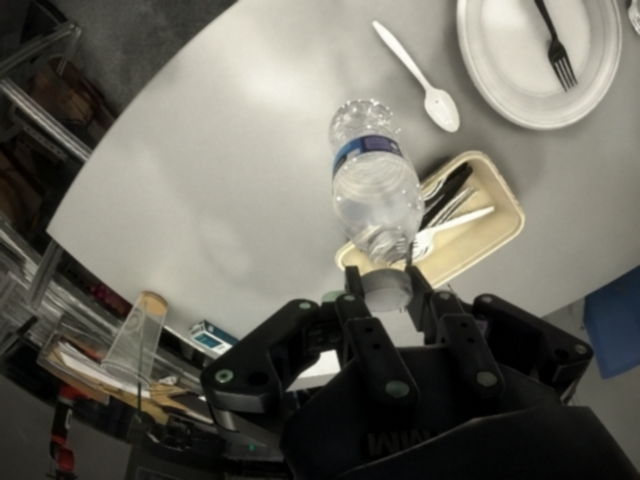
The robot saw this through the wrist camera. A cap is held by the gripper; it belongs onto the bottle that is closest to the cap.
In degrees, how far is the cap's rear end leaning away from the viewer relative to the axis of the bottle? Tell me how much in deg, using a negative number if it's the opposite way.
11

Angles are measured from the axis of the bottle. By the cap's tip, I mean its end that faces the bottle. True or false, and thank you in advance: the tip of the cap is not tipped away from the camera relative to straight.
True

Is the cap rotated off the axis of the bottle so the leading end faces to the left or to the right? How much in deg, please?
right, 2°

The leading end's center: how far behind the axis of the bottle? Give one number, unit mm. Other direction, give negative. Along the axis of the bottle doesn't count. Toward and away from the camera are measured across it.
6.3

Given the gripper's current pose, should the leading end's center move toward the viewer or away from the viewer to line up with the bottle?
toward
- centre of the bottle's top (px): (389, 258)
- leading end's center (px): (383, 281)
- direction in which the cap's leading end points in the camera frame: [0.01, -0.80, 0.60]
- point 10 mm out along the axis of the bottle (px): (392, 271)
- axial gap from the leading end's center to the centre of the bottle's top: 10.5 mm
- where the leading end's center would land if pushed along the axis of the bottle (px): (381, 267)
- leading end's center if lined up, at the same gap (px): (392, 272)
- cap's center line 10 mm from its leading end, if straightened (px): (385, 296)
